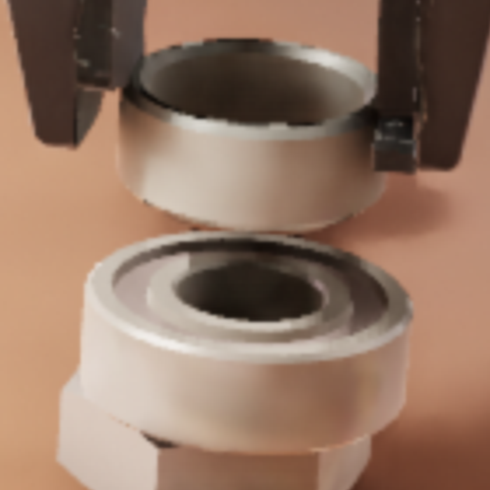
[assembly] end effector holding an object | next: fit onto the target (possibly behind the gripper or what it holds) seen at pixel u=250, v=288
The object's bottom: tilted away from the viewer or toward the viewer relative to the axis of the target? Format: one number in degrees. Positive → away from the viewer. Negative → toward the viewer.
1
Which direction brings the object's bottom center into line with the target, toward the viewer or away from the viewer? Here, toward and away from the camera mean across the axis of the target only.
Toward
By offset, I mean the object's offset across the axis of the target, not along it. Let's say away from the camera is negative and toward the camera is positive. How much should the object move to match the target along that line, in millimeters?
+1.4 mm
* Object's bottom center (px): (251, 182)
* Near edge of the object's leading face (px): (247, 234)
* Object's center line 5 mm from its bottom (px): (255, 110)
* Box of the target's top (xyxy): [85, 228, 414, 353]
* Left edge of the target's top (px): (84, 278)
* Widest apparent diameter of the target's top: 329 px
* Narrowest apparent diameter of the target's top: 124 px
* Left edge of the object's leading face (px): (116, 174)
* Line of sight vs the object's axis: 68 degrees
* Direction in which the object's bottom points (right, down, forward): [-0.07, 0.91, 0.40]
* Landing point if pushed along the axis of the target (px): (245, 279)
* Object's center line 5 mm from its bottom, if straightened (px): (255, 110)
